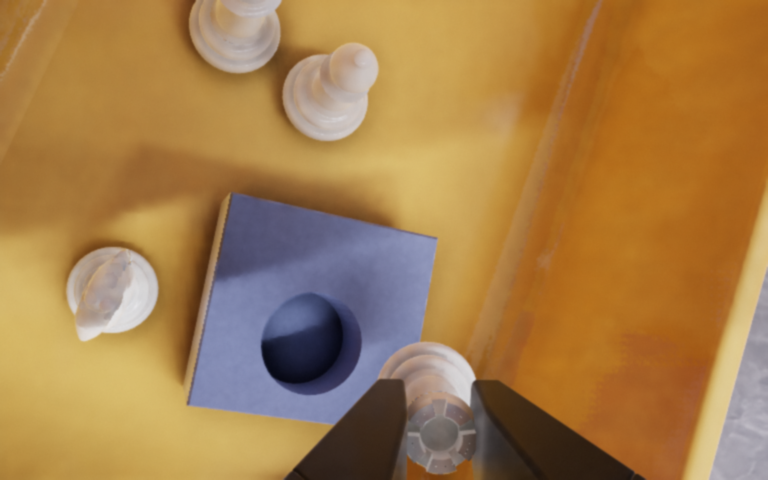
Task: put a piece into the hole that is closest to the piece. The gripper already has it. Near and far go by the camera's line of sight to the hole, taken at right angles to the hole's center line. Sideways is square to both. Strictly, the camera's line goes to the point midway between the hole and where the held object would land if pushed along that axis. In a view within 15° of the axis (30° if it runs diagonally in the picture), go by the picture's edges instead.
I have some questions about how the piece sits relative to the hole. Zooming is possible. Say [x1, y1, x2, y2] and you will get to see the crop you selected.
[220, 90, 610, 480]
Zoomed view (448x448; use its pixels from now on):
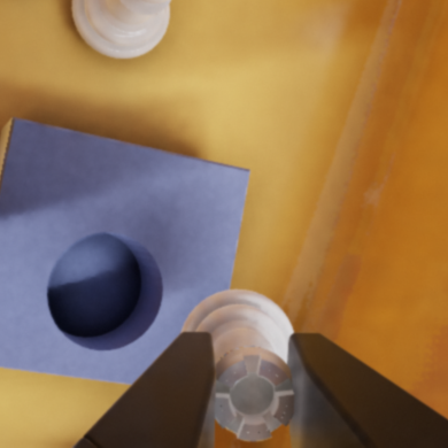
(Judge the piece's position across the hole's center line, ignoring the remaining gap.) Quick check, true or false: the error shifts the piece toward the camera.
False
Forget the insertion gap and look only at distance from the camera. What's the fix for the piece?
Move it toward the camera.
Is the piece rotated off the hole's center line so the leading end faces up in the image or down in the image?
up
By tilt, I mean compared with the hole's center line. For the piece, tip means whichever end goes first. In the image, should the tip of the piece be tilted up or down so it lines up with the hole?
down
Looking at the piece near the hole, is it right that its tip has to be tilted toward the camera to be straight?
Yes
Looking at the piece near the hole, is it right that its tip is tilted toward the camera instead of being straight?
No
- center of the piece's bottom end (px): x=236, y=345
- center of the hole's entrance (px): x=106, y=291
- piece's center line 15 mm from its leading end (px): x=244, y=370
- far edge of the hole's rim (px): x=157, y=314
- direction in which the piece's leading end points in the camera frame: [-0.02, -0.03, 1.00]
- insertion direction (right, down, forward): [-0.30, 0.05, 0.95]
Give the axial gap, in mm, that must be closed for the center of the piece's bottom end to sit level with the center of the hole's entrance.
Unclear from nearly end-on: roughly 10 to 25 mm. A side view would settle it.
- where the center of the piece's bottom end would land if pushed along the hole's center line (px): x=195, y=327
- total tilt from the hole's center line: 17 degrees
